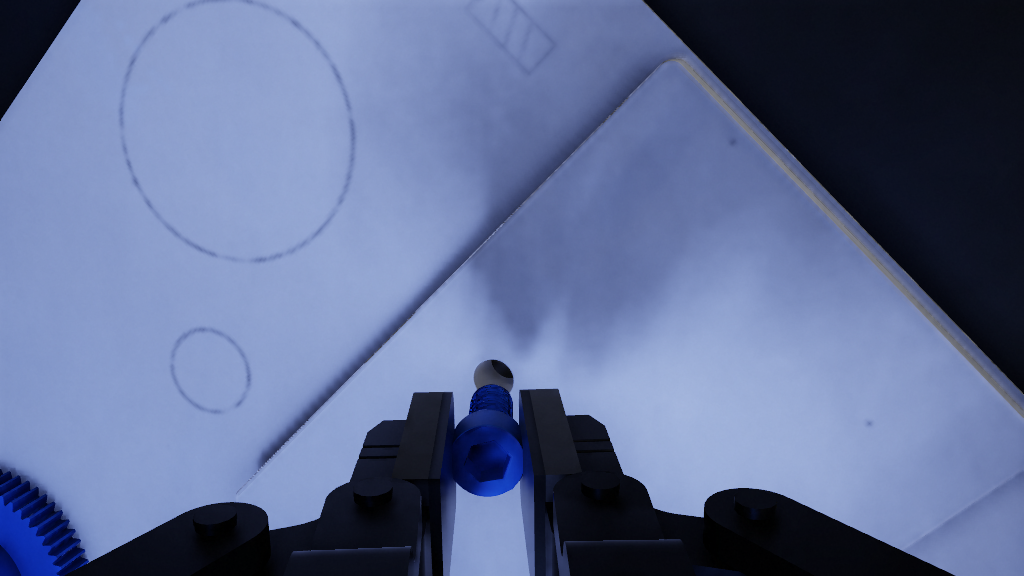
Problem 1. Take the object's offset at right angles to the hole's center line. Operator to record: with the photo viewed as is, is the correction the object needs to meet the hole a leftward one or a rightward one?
Leftward

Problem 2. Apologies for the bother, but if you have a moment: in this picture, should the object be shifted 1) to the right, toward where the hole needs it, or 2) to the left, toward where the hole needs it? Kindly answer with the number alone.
2

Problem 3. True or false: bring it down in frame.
True

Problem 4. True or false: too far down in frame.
False

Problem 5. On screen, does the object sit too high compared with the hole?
Yes

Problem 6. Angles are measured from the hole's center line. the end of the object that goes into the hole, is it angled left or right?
left
